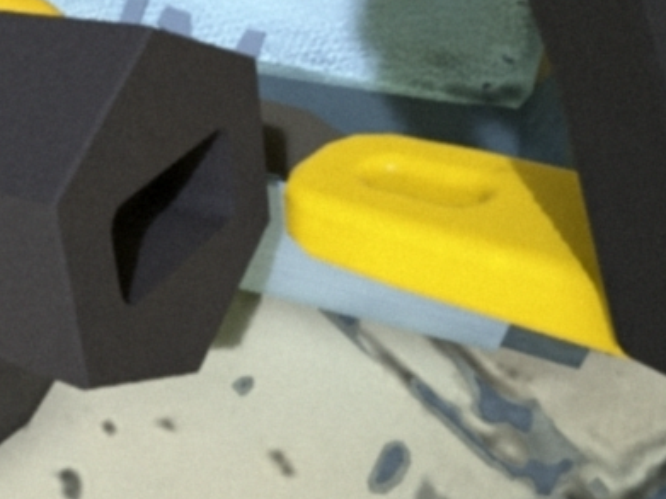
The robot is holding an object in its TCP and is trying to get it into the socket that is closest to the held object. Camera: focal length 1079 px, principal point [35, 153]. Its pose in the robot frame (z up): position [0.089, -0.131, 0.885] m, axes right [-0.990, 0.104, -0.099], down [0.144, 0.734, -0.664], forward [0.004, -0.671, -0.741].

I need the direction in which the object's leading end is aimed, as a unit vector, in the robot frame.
[0.64, -0.70, -0.32]
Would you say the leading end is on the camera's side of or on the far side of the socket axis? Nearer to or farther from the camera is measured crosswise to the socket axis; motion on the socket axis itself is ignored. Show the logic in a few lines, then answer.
Leading end at [308, 182], socket at [178, 214]
Gap along the axis ≈ 9.5 mm
Pushed straight in, it lands at [249, 170]
Its miss has a component of 60.0 px away from the camera
Scale that way ≈ 3.63 px/mm
Offset = 60.0 / 3.63 = 16.5 mm
So: far side
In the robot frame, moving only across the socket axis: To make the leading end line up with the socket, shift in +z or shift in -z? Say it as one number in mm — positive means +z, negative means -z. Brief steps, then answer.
Move down in the image ≈ 8.0 mm, along [0.35, 0.70, -0.63]
Move away from the camera ≈ -16.5 mm, along [-0.60, -0.35, -0.72]
z: 8.0 × -0.63 + -16.5 × -0.72 = 6.8 mm
So: 6.8
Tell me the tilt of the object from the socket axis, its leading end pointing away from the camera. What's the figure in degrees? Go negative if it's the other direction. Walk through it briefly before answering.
If it were straight, the object would be seen about 64° from end-on
It's seen about 59° from end-on
Its back end leans 64 - 59 = 5° towards the camera, so its leading end points away from the camera
So: 5
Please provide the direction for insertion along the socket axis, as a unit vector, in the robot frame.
[0.72, -0.63, -0.29]
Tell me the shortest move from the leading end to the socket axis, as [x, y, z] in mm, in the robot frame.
[12.7, 11.4, 6.9]
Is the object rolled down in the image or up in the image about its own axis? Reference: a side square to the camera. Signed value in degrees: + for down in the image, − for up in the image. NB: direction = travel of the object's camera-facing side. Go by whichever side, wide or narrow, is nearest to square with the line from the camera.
33
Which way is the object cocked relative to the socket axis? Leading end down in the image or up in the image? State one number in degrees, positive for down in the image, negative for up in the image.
-4
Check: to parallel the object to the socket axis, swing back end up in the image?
yes
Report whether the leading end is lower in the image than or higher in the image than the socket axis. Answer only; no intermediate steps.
higher
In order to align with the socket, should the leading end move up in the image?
no
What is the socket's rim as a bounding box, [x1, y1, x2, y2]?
[107, 120, 237, 315]
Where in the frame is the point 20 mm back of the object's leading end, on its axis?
[442, 217]
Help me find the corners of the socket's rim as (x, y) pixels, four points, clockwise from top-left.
[107, 214], [228, 120], [237, 213], [124, 315]
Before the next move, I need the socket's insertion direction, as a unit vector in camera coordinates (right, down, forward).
[-0.75, -0.16, 0.64]
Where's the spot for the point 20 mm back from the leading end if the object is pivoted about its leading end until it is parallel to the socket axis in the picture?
[450, 209]
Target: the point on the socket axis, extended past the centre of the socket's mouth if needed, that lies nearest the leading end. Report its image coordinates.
[239, 228]
